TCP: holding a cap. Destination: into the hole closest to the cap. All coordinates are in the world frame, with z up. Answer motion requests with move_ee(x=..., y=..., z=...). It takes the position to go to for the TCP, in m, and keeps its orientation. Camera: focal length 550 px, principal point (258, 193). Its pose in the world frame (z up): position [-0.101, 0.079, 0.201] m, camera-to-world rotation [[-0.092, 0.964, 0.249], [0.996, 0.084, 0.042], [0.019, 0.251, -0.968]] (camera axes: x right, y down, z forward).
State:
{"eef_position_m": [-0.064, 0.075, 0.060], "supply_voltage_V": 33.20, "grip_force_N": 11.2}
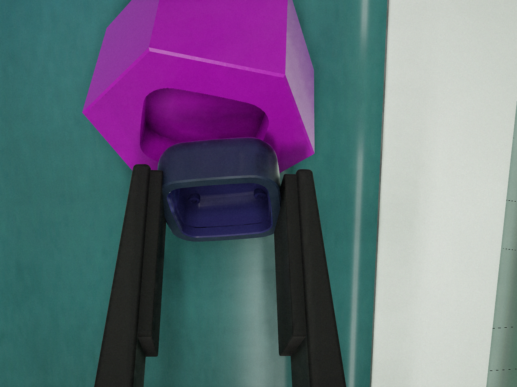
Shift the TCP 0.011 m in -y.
move_ee(x=-0.064, y=0.064, z=0.060)

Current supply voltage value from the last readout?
33.20 V

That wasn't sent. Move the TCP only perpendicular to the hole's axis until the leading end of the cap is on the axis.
move_ee(x=-0.070, y=0.069, z=0.066)
